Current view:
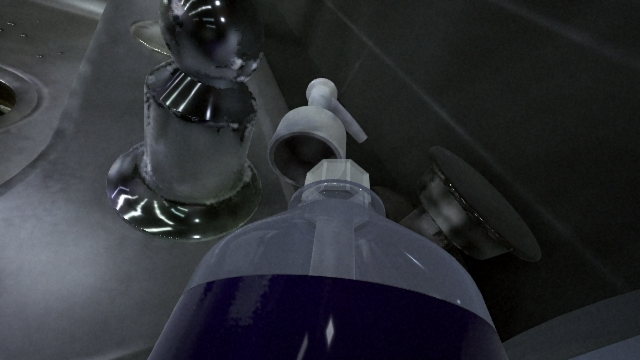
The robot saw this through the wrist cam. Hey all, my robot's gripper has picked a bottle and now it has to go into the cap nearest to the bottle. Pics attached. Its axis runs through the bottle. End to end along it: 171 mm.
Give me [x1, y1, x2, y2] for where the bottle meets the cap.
[130, 40, 450, 360]
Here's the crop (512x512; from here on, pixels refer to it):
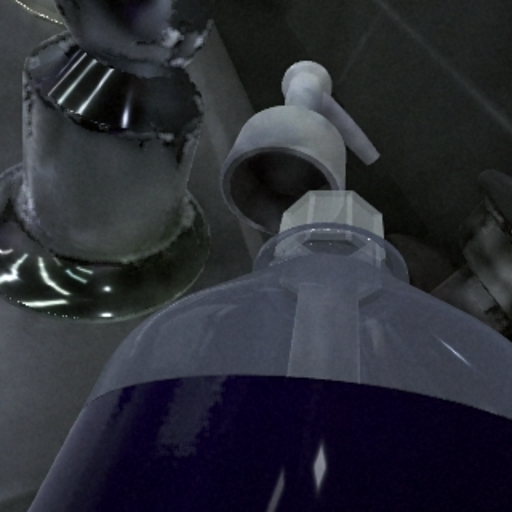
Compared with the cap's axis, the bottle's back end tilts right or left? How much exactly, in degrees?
1 deg right
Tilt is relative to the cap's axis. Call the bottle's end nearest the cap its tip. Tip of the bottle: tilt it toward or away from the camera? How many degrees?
Toward, 3°
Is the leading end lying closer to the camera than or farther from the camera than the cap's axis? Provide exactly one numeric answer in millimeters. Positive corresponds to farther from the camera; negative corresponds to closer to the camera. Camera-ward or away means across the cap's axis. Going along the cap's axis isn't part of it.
1
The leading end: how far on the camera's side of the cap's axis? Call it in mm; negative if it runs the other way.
-1
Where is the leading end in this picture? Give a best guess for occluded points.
(332, 228)
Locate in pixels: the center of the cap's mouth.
(280, 195)
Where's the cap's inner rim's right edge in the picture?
(332, 204)
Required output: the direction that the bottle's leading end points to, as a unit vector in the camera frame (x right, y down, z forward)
[0.10, -0.67, 0.74]
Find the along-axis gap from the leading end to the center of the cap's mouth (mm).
6
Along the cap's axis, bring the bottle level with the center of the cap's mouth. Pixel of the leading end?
(334, 207)
